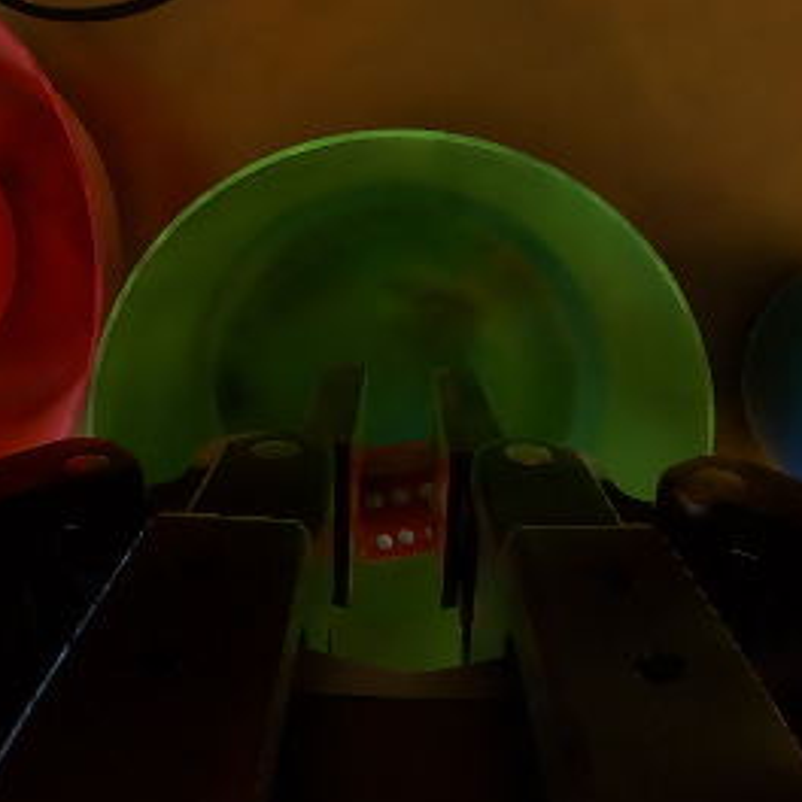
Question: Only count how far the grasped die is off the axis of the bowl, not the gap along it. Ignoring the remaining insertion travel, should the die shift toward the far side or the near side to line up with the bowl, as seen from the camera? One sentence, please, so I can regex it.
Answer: It should shift toward the far side.
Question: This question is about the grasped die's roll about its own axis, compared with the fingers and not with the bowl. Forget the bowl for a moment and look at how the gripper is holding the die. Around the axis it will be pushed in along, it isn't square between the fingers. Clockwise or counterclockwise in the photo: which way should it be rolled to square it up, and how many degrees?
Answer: clockwise, 13 degrees
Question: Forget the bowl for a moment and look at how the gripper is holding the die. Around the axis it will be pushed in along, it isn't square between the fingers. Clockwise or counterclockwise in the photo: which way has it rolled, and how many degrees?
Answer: counterclockwise, 13 degrees
